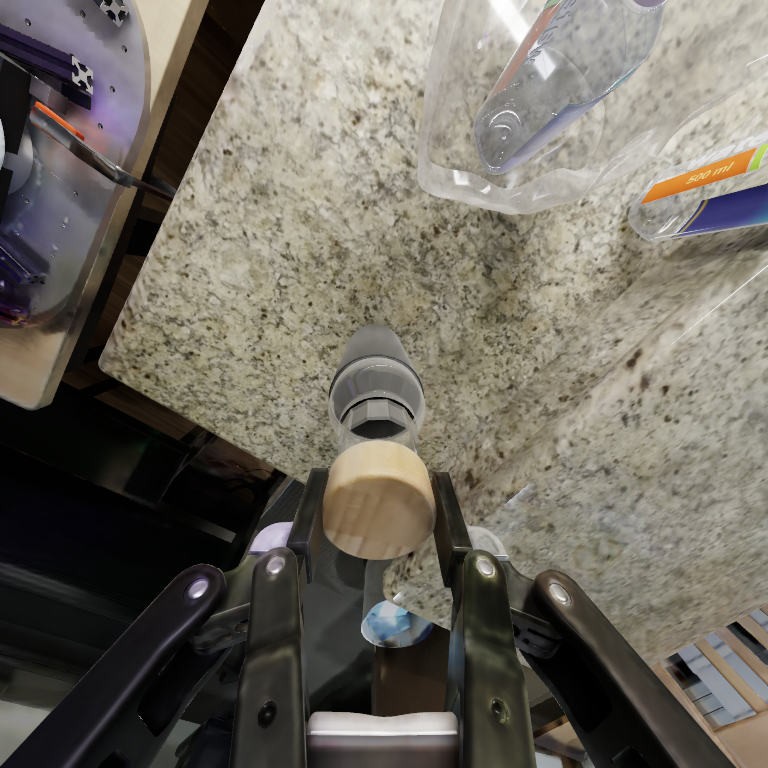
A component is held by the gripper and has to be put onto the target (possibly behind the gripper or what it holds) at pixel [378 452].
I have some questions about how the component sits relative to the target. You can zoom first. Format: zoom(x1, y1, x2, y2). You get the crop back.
zoom(300, 390, 470, 560)
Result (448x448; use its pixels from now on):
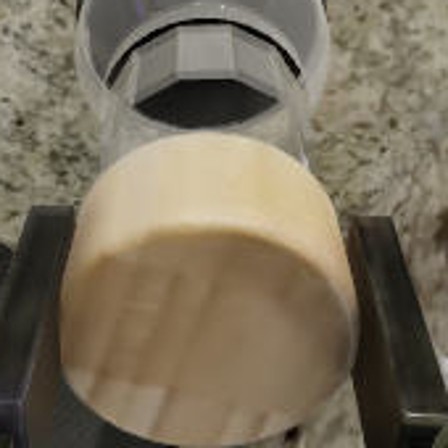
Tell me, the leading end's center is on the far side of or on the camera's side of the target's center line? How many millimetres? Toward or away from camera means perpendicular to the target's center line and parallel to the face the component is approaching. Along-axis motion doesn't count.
Far side, 10 mm
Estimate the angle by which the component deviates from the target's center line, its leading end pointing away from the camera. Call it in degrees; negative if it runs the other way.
-1
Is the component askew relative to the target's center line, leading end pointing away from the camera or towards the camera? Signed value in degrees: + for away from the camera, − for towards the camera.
-1
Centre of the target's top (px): (208, 165)
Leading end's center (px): (207, 241)
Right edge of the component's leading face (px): (337, 237)
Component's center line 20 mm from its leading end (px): (206, 330)
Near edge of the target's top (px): (204, 67)
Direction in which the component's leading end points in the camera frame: [-0.02, -0.37, 0.93]
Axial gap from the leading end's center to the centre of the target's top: 9 mm
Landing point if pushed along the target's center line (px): (205, 209)
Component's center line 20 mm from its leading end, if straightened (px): (209, 329)
